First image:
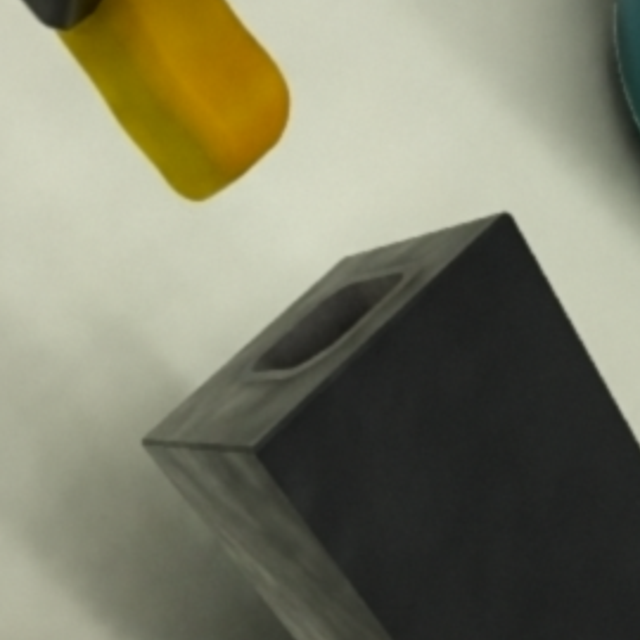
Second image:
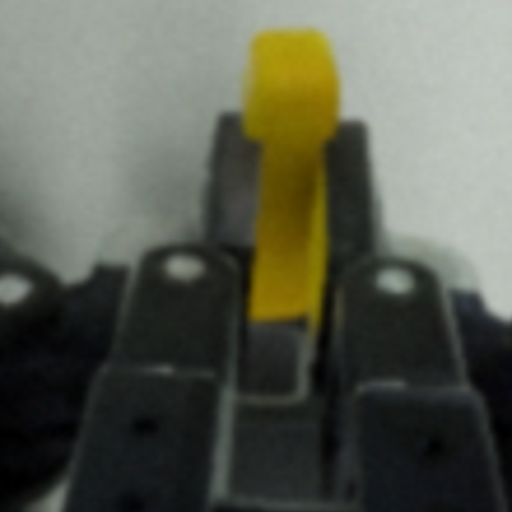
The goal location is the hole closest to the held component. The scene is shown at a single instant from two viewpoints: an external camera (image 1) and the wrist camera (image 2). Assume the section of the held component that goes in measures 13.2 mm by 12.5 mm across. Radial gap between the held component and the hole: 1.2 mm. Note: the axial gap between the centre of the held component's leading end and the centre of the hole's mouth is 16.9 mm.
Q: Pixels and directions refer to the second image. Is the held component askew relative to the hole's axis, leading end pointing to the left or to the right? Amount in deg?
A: 1 degree left
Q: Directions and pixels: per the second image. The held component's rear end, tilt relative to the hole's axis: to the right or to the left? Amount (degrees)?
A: 1 degree right
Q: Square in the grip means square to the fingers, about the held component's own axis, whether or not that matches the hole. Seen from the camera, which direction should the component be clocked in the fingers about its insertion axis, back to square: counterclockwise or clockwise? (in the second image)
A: clockwise
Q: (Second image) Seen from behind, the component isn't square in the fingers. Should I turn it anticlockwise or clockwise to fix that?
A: clockwise
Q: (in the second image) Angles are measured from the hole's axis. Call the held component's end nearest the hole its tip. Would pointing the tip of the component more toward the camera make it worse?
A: No
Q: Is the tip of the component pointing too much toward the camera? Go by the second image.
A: No
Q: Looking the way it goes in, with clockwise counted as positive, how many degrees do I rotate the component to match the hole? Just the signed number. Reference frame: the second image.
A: +8
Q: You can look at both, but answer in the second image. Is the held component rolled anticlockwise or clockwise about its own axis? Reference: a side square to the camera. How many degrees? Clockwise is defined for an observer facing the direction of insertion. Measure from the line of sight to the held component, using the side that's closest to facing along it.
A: 10 degrees anticlockwise
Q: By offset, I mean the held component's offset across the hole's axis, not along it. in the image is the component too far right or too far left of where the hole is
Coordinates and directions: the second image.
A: too far right
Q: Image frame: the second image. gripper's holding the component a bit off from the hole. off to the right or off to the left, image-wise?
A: to the right
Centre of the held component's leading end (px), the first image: [243, 175]
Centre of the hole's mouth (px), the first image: [324, 323]
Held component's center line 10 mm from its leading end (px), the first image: [187, 83]
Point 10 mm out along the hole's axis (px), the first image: [271, 243]
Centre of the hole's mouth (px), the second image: [256, 362]
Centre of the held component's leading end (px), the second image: [270, 300]
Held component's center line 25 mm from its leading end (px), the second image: [279, 197]
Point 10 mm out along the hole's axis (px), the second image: [258, 326]
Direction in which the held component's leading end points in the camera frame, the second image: [-0.08, 0.62, 0.78]
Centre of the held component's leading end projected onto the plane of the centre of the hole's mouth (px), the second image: [266, 361]
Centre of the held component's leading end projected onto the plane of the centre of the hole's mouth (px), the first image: [334, 313]
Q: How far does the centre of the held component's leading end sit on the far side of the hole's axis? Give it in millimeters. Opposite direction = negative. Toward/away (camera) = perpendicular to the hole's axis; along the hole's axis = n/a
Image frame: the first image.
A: +1.1
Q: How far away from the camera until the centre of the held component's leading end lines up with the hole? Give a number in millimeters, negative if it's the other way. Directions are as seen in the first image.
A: -1.1
